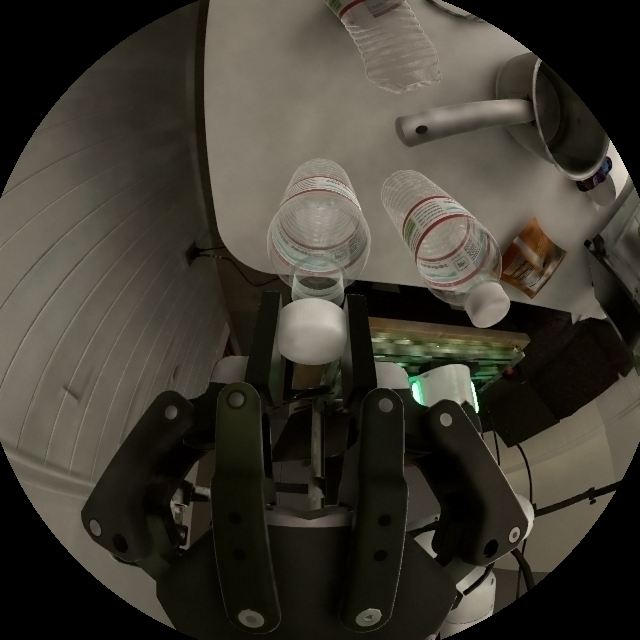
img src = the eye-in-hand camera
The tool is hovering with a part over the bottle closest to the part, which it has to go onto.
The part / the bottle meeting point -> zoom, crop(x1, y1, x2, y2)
crop(220, 210, 400, 390)
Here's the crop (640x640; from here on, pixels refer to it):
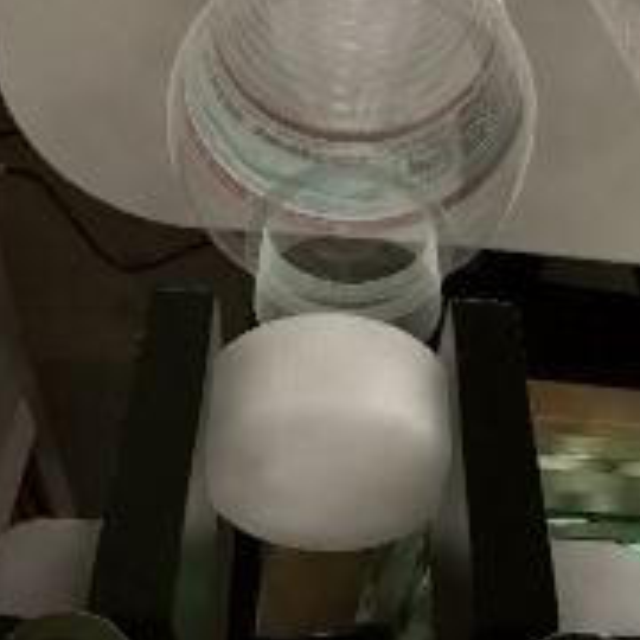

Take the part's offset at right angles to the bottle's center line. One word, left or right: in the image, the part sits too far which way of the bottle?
left

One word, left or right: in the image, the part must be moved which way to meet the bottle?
right

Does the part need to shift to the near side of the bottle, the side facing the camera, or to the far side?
far

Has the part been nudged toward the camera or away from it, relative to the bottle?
Toward it
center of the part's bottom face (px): (328, 405)
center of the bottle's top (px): (348, 253)
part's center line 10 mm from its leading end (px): (326, 478)
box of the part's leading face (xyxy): [203, 313, 453, 478]
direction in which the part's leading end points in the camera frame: [0.00, -0.75, 0.67]
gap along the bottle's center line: 29.0 mm
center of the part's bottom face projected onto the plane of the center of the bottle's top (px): (335, 241)
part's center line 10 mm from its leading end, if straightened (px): (325, 478)
